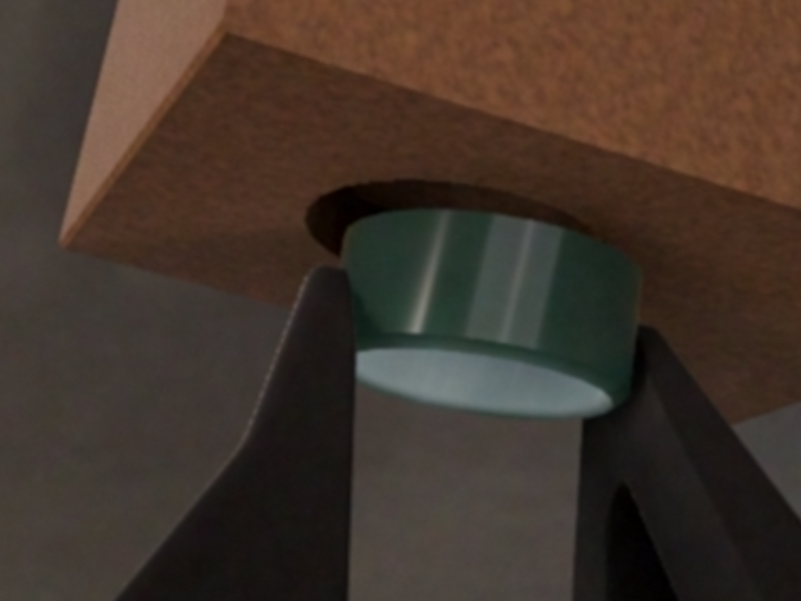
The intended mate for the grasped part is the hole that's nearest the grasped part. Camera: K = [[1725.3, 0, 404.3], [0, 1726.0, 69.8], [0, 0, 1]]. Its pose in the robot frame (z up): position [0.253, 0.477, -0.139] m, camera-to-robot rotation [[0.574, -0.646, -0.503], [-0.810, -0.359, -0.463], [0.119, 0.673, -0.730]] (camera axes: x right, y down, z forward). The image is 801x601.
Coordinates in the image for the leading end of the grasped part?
[492, 259]

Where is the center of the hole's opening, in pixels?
[457, 242]

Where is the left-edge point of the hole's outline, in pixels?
[304, 220]

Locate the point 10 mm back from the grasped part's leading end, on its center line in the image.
[477, 364]

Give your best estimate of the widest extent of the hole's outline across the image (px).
310

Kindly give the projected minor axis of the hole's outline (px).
110

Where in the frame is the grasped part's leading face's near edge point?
[499, 214]

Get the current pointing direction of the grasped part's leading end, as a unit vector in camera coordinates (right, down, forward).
[0.15, -0.91, 0.37]

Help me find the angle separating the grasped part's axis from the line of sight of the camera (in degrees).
74

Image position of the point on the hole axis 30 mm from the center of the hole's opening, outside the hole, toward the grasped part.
[412, 558]

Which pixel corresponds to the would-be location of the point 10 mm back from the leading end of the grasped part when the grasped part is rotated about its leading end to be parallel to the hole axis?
[478, 363]

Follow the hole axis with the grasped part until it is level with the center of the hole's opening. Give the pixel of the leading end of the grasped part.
[495, 233]

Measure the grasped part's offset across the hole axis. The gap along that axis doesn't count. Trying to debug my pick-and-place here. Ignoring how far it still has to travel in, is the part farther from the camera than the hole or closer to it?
Closer

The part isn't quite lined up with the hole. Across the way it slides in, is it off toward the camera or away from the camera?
toward

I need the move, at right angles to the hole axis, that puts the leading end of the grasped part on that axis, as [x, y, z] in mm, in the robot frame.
[-4.7, 0.7, -2.3]

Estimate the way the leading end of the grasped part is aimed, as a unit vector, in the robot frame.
[0.49, 0.03, -0.87]

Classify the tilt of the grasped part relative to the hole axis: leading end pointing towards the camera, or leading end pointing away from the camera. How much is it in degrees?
4° towards

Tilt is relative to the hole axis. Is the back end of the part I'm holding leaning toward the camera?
No.

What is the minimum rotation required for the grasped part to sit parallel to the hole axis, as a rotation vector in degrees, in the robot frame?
[-2, 3, -1]
